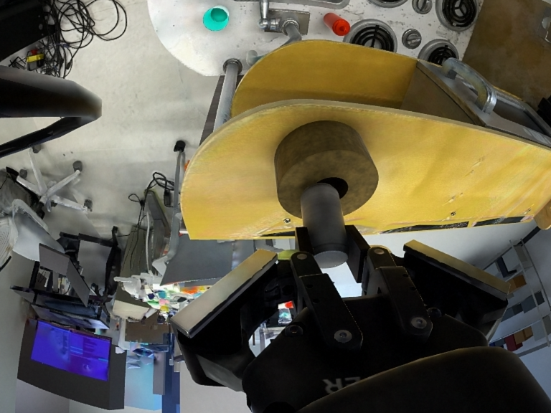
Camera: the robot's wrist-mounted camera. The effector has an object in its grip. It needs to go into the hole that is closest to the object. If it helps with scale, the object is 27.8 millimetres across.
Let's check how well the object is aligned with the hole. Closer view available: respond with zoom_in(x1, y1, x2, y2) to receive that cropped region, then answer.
zoom_in(270, 160, 400, 290)
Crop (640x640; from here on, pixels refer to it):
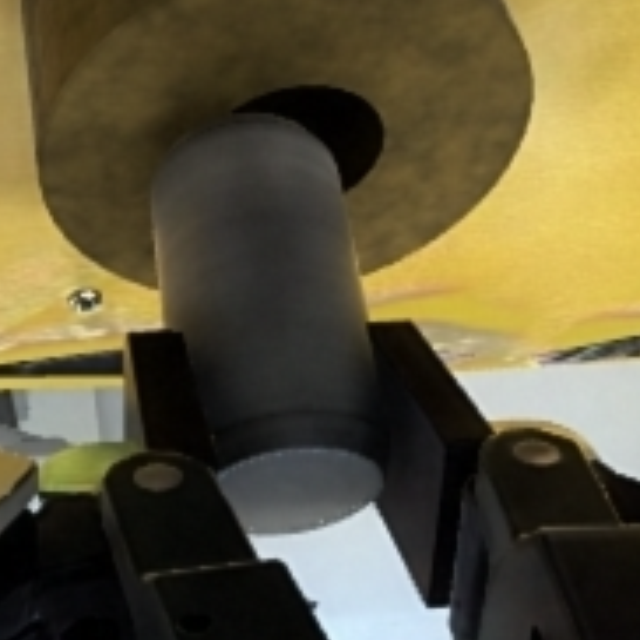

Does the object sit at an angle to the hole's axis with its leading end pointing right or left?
Right

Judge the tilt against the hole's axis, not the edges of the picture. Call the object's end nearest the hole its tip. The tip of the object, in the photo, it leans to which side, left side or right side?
right

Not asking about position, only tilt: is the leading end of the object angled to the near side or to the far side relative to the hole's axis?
Far side

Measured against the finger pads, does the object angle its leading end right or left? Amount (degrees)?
0.4° right

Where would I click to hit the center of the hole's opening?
[292, 153]

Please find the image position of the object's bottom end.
[241, 168]

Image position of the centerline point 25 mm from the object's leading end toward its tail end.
[262, 305]

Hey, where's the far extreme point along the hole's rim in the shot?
[305, 209]

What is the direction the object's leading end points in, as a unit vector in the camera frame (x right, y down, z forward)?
[-0.02, -0.77, 0.64]

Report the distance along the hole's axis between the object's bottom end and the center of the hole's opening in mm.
2 mm
